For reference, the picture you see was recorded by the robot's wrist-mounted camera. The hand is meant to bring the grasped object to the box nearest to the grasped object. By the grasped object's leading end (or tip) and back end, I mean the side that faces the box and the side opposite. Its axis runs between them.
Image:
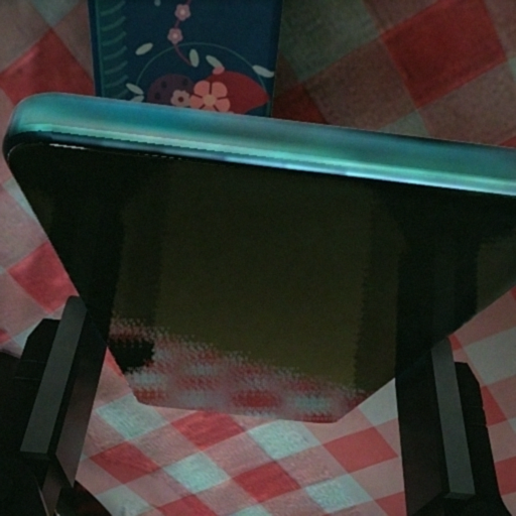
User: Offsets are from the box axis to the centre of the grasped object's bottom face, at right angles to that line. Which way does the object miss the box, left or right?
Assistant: right
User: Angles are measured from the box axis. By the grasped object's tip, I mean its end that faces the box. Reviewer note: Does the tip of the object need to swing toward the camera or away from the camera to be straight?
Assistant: The tip needs to swing 28.8° away from the camera.
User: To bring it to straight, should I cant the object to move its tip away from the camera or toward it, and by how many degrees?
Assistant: Tip away from the camera, 28.8°
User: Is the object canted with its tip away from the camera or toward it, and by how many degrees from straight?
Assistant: Tip toward the camera, 28.8°
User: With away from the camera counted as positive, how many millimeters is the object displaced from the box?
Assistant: 13.1 mm
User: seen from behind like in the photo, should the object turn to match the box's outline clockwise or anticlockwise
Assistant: anticlockwise
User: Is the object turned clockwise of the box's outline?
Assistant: Yes.
